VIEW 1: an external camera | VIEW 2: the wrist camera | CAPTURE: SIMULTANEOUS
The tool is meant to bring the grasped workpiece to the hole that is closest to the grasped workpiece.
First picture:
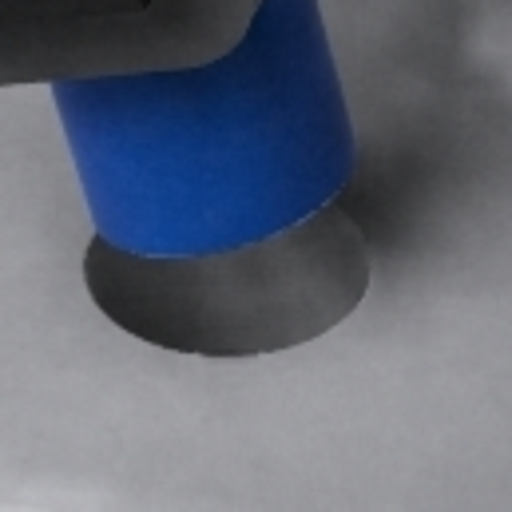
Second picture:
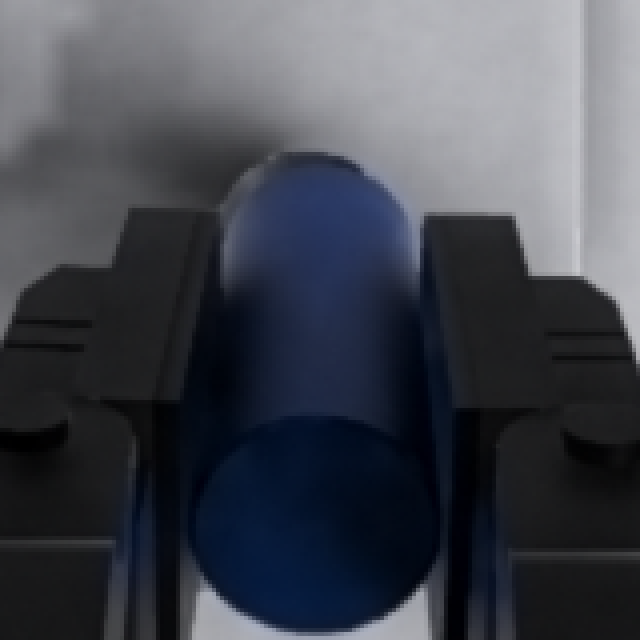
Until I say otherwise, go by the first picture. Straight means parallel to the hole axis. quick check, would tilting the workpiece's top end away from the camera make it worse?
yes
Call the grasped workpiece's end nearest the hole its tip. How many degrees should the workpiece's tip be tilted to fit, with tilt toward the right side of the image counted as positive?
-14.5°
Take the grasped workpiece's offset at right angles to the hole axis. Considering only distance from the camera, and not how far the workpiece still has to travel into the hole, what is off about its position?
It is too close to the camera
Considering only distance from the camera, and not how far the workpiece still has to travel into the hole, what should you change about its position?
Move it farther from the camera
